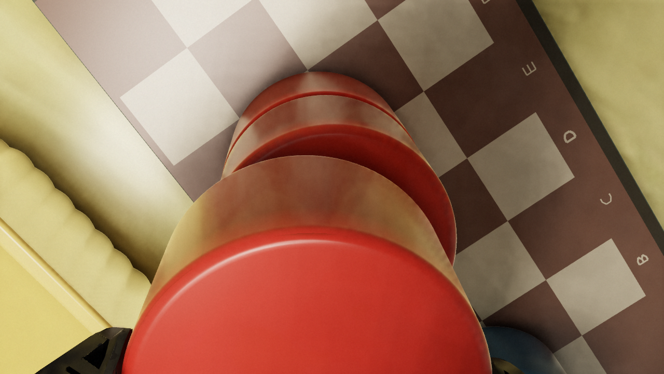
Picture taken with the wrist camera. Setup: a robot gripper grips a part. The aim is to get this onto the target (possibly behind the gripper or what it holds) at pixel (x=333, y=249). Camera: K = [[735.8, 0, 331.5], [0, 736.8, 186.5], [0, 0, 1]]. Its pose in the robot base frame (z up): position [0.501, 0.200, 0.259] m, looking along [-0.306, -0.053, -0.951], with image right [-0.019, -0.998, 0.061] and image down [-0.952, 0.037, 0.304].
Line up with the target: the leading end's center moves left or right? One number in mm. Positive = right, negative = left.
7
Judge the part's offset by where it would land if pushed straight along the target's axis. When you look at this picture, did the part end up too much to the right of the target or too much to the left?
left
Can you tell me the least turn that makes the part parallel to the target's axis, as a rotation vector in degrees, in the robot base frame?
[1, 1, 0]
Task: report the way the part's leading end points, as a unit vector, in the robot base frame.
[0.03, -0.01, -1.00]
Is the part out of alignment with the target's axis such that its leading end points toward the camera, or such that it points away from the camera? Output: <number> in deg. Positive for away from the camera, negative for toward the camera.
-1
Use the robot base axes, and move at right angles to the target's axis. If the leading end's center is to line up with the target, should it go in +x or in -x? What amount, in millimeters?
0 mm
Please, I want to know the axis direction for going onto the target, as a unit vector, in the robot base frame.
[0.00, 0.00, -1.00]
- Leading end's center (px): [304, 288]
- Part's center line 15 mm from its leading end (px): [306, 328]
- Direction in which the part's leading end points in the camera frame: [-0.05, -0.33, 0.94]
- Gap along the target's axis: 18 mm
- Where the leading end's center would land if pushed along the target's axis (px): [302, 251]
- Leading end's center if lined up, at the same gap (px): [339, 285]
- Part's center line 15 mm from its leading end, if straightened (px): [306, 326]
